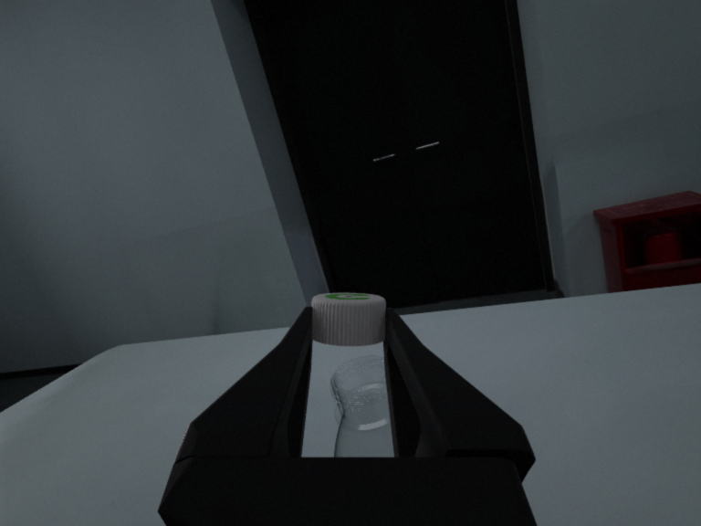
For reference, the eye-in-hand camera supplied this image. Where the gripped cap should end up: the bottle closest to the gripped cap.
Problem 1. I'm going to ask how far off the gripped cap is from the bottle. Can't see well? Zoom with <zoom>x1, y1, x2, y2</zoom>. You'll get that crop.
<zoom>270, 260, 430, 420</zoom>
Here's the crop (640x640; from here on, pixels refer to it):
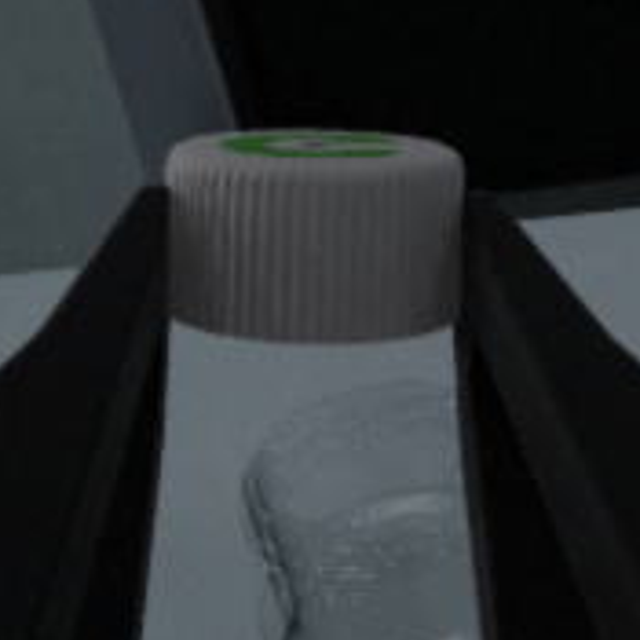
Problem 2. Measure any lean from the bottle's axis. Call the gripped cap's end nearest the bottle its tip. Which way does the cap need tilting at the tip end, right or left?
Right
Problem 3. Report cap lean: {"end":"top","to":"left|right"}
{"end":"top","to":"right"}
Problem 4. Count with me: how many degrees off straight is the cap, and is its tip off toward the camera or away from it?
11 degrees, toward the camera.
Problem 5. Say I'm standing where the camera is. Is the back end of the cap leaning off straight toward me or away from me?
Away
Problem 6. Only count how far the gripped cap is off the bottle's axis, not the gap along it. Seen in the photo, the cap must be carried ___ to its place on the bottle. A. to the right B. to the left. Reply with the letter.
A
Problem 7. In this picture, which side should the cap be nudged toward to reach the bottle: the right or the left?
It should be nudged toward the right.
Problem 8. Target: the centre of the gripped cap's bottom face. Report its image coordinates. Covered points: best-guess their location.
[312, 306]
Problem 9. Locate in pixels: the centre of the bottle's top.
[363, 448]
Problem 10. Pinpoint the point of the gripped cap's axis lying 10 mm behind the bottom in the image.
[314, 211]
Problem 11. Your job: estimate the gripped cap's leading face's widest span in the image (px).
301
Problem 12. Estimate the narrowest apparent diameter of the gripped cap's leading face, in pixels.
70
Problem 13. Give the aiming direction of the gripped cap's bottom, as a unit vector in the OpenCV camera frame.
[-0.02, 1.00, 0.03]
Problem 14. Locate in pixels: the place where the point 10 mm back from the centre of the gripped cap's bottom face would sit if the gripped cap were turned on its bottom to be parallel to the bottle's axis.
[287, 220]
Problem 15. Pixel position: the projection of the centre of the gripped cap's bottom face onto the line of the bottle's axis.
[321, 304]
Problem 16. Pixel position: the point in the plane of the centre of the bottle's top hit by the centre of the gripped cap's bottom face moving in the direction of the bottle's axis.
[354, 450]
